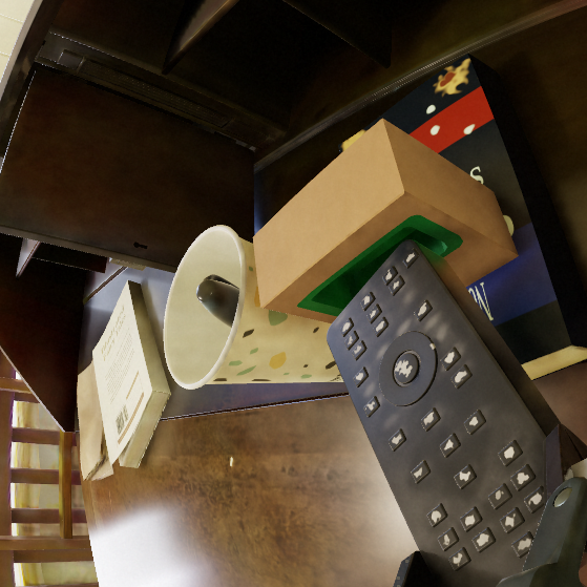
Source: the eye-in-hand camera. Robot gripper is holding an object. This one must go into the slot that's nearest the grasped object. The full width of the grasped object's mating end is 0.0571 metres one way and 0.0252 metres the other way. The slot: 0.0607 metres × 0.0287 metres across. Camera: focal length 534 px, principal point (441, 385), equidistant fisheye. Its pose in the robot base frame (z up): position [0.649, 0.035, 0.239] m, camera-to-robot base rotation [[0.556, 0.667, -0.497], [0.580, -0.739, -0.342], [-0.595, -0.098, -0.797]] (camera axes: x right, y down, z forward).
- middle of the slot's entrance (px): (378, 273)
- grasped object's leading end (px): (382, 294)
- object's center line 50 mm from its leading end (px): (431, 380)
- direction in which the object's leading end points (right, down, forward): [-0.42, -0.73, 0.55]
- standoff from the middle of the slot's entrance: 10.5 mm
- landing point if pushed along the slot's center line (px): (377, 273)

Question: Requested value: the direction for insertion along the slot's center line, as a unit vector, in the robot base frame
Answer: [-0.90, 0.43, 0.00]

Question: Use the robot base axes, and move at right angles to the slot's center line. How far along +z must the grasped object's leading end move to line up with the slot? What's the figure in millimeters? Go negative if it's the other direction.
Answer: -0.1

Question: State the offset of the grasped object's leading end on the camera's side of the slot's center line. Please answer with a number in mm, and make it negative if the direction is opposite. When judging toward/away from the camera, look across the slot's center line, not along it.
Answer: 0.1

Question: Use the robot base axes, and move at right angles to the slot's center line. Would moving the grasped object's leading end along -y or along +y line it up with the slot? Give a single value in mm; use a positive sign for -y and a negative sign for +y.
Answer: -0.1

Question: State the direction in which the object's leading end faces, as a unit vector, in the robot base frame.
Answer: [-0.99, 0.11, -0.12]

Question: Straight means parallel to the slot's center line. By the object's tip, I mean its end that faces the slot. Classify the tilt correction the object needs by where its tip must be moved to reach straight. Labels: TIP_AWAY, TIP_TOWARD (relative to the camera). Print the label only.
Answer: TIP_TOWARD

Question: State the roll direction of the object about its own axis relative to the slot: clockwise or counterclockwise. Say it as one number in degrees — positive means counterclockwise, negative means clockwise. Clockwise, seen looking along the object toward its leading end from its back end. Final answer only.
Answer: -2

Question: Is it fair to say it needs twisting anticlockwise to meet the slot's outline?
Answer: Yes

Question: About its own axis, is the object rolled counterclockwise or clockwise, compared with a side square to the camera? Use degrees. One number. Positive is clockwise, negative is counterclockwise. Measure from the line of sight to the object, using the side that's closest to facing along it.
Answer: -26

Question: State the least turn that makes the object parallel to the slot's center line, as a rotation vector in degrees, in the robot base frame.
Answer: [3, 6, -19]

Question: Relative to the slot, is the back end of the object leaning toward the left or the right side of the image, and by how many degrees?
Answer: Toward the right side, 11 degrees

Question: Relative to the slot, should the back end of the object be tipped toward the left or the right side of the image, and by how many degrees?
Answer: Toward the left side, 11 degrees
